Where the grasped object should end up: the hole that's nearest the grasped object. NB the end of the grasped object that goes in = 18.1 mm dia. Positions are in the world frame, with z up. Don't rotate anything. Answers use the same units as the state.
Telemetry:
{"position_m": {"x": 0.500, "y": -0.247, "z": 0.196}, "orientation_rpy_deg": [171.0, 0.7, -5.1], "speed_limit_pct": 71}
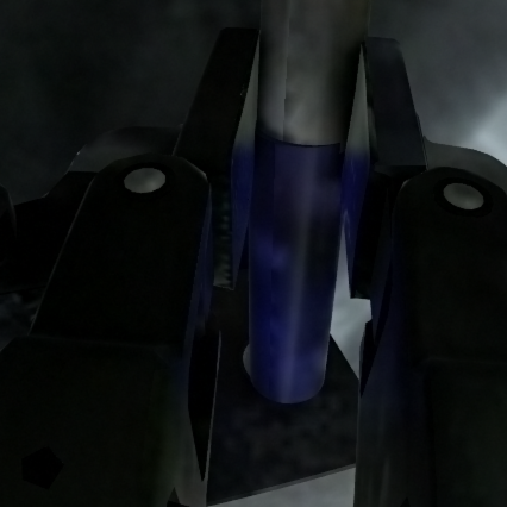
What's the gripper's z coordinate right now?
0.196

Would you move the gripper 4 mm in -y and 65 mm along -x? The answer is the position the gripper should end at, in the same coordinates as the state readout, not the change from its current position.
{"x": 0.435, "y": -0.251, "z": 0.196}

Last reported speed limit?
71%
